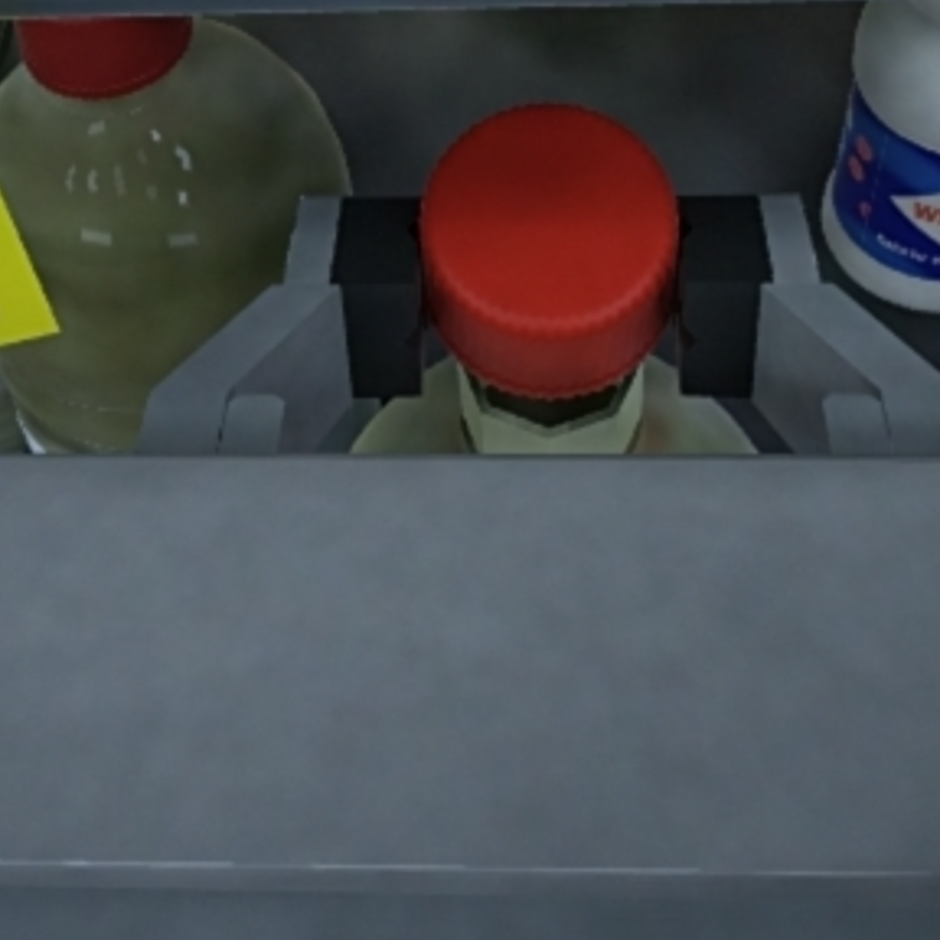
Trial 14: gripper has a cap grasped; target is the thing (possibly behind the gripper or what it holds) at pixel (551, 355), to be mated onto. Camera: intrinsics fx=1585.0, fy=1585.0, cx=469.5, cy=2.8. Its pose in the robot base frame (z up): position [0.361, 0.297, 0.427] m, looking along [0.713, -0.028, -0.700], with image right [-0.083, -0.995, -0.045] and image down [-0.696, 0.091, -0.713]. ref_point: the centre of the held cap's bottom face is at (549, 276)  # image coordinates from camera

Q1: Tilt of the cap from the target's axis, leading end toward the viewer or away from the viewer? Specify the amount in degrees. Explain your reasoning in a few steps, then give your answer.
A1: If it were straight, the cap would be seen about 36° from end-on
It's seen about 23° from end-on
Its back end leans 36 - 23 = 13° toward the viewer, so its leading end points away from the viewer
Answer: 13° away
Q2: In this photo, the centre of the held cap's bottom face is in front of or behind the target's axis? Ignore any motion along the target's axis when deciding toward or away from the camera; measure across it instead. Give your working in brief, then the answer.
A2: Leading end at (549, 276), target at (551, 355)
Gap along the axis ≈ 27.6 mm
Pushed straight on, it lands at (551, 398)
Its miss has a component of 43.2 px toward the viewer
Scale that way ≈ 6.42 px/mm
Offset = 43.2 / 6.42 = 6.7 mm
Answer: In front
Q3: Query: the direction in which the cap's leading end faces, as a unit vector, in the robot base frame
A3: [0.23, -0.02, -0.97]
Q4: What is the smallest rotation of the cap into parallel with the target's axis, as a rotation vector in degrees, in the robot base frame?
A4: [1, 13, 0]
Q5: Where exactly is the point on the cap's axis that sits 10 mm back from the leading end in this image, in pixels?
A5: (548, 243)
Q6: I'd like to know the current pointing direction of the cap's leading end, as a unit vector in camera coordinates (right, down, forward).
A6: [0.05, 0.54, 0.84]
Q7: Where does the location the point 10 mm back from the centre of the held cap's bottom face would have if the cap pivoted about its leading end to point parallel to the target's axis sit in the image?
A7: (548, 226)
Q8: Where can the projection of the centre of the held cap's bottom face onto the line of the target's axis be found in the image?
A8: (548, 232)
